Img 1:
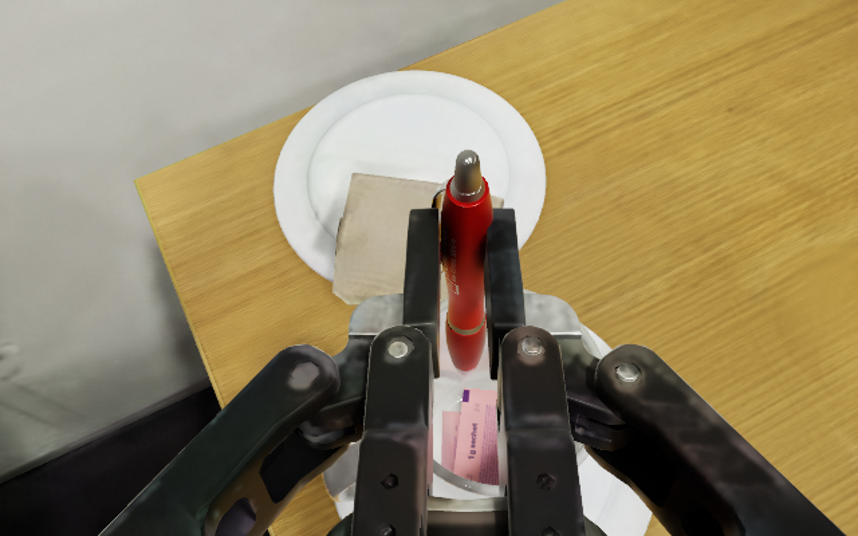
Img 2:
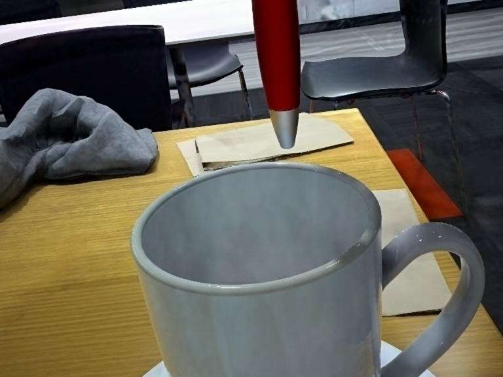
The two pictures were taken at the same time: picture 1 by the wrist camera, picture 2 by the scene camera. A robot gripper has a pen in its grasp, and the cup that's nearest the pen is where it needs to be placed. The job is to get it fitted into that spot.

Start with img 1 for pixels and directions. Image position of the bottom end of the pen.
(465, 371)

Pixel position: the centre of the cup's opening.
(499, 382)

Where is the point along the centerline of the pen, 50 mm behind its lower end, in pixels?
(466, 318)

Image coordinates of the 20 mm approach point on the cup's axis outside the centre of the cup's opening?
(502, 367)

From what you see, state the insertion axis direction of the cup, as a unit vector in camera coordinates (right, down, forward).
[0.03, 0.45, 0.89]

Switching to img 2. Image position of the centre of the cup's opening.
(253, 213)

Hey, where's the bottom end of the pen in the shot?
(287, 147)

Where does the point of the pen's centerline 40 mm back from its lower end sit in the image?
(276, 25)

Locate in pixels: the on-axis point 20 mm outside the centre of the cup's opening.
(246, 163)

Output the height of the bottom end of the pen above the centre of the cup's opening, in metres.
0.0258 m

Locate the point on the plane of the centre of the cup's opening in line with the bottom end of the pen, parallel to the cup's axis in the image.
(293, 213)

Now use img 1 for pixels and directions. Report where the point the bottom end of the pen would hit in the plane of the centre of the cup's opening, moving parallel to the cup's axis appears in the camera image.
(464, 390)

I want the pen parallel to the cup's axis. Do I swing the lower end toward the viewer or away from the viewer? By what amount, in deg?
away, 0.7°

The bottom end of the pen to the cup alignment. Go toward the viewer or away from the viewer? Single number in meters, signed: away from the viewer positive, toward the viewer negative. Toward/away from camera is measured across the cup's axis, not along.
+0.0053

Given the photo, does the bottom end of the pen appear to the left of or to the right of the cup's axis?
left

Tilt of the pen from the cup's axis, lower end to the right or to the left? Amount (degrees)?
right, 0.6°

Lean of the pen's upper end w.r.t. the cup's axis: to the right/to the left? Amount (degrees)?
left, 0.6°

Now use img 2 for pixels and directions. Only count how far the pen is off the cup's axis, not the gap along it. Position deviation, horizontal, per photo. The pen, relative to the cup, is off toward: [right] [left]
Right

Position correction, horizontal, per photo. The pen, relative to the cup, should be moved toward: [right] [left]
Left
